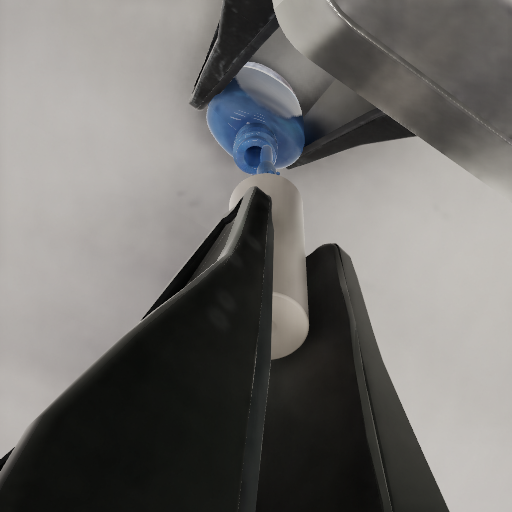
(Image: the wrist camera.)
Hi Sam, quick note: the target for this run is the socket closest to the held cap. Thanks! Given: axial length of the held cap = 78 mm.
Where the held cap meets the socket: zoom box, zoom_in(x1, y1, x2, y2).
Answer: zoom_in(200, 90, 310, 200)
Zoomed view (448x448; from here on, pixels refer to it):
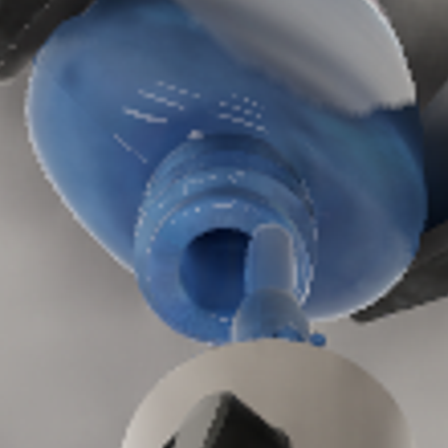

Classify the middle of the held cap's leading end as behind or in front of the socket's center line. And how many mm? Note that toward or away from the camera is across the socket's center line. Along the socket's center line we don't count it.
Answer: In front, 4 mm

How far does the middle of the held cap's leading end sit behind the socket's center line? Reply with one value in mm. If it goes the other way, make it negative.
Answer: -4

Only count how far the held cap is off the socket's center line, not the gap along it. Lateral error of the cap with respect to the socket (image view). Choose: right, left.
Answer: Right
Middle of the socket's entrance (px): (224, 272)
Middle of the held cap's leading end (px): (271, 233)
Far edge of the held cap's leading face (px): (270, 252)
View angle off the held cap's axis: 23°
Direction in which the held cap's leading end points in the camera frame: [0.02, -0.54, 0.84]
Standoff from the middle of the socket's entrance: 2 mm
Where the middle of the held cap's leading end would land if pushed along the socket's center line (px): (271, 223)
